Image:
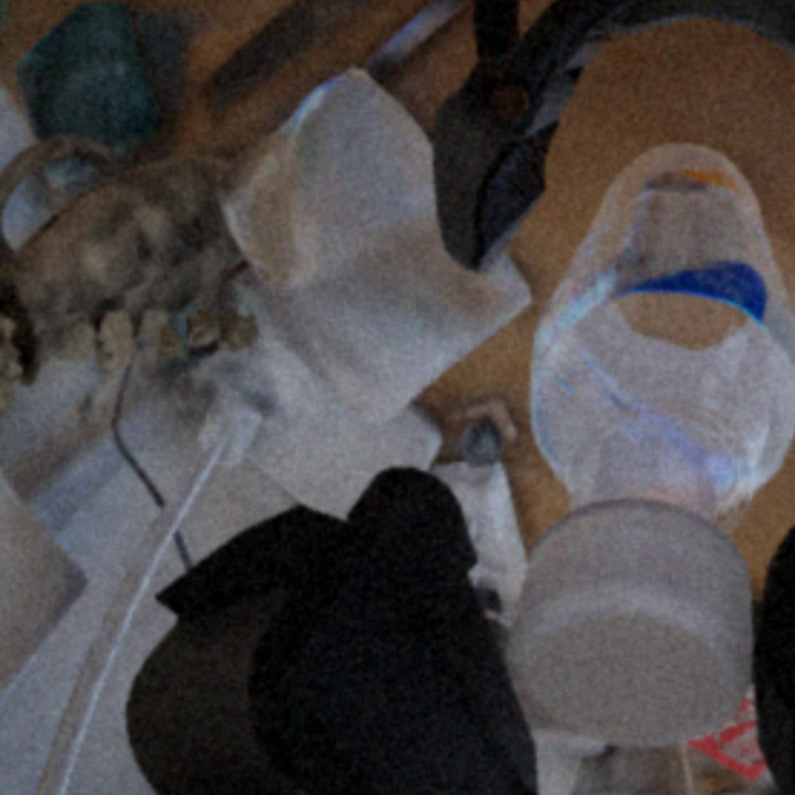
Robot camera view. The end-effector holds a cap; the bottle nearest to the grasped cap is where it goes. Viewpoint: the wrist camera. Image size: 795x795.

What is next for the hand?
Swing the cap's tail end 4.0 deg farther from the camera, pivoting on its leading end. Shift the cap 6.1 mm farther from the camera. Then push it straight on.
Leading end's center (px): x=638, y=586
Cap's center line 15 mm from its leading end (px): x=629, y=669
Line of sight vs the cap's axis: 41.9 deg
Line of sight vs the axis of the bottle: 42.2 deg
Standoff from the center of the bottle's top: 15.6 mm
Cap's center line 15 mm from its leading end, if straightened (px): x=630, y=674
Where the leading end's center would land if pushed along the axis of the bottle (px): x=645, y=513
